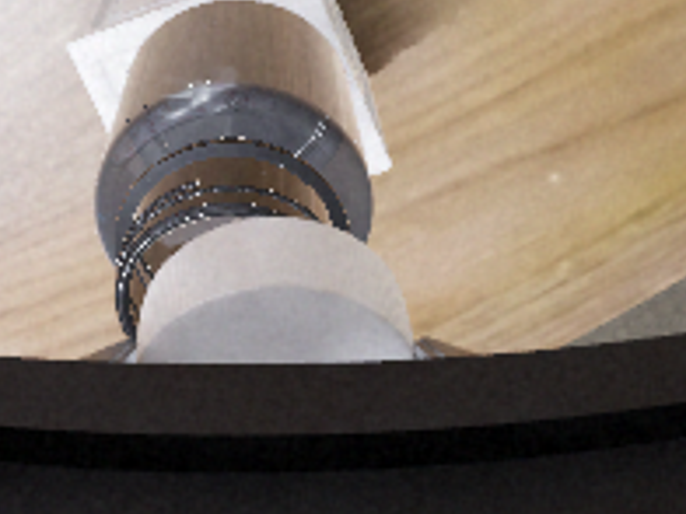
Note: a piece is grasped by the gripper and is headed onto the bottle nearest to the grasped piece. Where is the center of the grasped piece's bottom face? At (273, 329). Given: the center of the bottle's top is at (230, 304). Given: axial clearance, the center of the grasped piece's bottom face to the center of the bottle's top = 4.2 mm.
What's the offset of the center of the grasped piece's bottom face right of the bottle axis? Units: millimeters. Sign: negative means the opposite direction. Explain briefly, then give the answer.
Leading end at (273, 329), bottle at (230, 304)
Gap along the axis ≈ 4.2 mm
Pushed straight on, it lands at (273, 313)
Its miss has a component of 43.4 px right
Scale that way ≈ 7.04 px/mm
Offset = 43.4 / 7.04 = 6.2 mm
Final answer: 6.2

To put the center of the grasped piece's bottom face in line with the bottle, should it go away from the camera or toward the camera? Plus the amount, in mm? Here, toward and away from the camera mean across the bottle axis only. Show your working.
Leading end at (273, 329), bottle at (230, 304)
Gap along the axis ≈ 4.2 mm
Pushed straight on, it lands at (273, 313)
Its miss has a component of 8.6 px away from the camera
Scale that way ≈ 5.65 px/mm
Offset = 8.6 / 5.65 = 1.5 mm
Final answer: 1.5 mm toward

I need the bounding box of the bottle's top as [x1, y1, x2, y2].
[114, 205, 347, 394]

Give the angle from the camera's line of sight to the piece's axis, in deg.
33

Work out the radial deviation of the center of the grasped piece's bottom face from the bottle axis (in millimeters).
6.3
